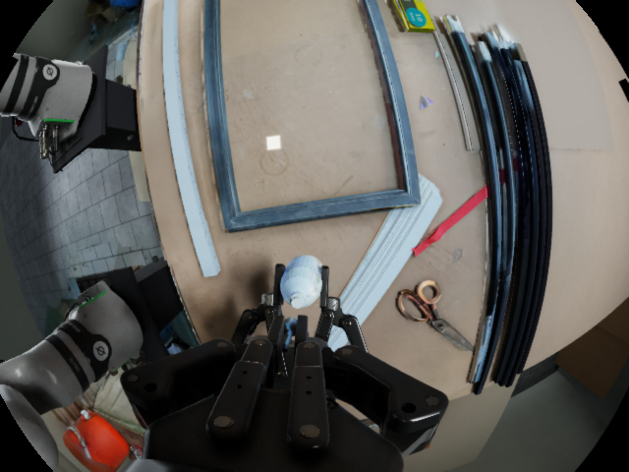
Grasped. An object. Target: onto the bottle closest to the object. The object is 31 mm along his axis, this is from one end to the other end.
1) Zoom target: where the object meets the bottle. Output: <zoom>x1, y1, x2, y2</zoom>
<zoom>250, 260, 350, 360</zoom>
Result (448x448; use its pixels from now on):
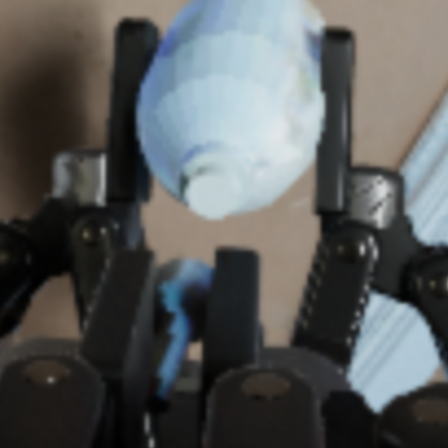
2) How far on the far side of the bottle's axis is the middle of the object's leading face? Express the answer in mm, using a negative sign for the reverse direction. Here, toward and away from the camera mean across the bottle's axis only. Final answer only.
3.9
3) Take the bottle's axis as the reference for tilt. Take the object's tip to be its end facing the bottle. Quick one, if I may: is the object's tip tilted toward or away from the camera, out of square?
Away
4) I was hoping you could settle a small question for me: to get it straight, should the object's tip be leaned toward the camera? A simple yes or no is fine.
Yes
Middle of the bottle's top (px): (211, 196)
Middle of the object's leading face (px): (185, 296)
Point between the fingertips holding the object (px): (185, 308)
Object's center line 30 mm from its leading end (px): (157, 396)
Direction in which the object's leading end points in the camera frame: [0.03, -0.09, 1.00]
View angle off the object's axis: 27°
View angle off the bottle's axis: 30°
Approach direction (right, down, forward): [0.05, -0.22, 0.97]
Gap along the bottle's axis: 25.7 mm
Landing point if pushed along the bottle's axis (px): (205, 214)
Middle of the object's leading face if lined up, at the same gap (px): (192, 276)
